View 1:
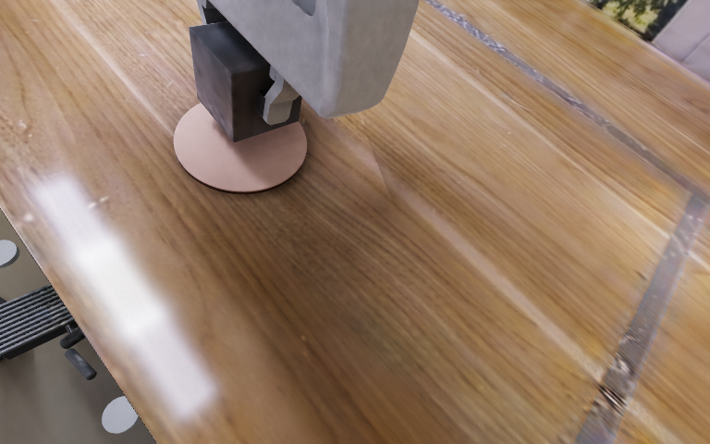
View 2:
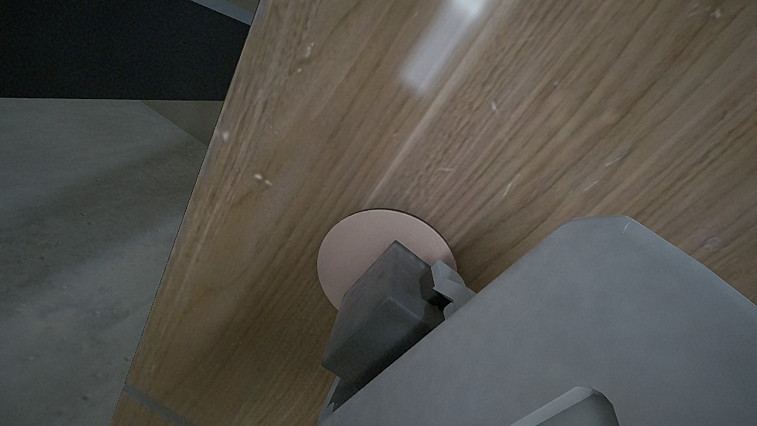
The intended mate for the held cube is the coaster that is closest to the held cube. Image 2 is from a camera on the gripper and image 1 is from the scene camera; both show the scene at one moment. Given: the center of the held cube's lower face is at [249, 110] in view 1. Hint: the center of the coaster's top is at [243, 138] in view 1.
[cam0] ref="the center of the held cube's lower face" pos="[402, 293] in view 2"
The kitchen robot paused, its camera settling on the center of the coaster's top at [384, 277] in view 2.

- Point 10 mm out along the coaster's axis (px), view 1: [242, 129]
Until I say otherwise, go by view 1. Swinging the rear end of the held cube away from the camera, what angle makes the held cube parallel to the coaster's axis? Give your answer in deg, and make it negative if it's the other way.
-4
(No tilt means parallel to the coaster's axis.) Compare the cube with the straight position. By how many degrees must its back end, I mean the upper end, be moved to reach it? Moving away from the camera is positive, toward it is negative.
-4°
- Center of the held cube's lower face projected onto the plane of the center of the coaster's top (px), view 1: [249, 125]
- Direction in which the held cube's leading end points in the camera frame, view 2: [0.10, -0.36, 0.93]
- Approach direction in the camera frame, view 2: [0.19, -0.35, 0.92]
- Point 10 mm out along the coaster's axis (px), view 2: [381, 285]
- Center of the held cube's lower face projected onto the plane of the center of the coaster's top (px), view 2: [405, 278]
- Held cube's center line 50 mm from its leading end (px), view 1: [249, 47]
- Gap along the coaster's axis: 16.1 mm
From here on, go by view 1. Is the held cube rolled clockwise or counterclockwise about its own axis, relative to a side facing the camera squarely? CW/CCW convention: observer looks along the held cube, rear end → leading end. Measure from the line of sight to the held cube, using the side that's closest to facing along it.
Counterclockwise
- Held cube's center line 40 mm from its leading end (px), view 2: [400, 343]
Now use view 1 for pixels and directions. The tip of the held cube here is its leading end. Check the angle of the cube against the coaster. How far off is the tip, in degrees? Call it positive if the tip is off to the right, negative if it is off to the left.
-2°
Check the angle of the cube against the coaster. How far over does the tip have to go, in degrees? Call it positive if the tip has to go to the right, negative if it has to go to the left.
+2°
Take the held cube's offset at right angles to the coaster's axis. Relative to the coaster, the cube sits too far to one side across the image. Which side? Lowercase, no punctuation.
right
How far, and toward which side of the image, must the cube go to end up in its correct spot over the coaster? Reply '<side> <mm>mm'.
left 5.2mm
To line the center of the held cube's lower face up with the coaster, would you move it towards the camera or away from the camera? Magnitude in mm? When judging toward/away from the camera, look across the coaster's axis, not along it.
Towards, 13.7 mm
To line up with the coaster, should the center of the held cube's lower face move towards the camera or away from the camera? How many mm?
Towards, 13.7 mm
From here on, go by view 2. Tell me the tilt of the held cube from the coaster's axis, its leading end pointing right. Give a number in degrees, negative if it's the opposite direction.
-5
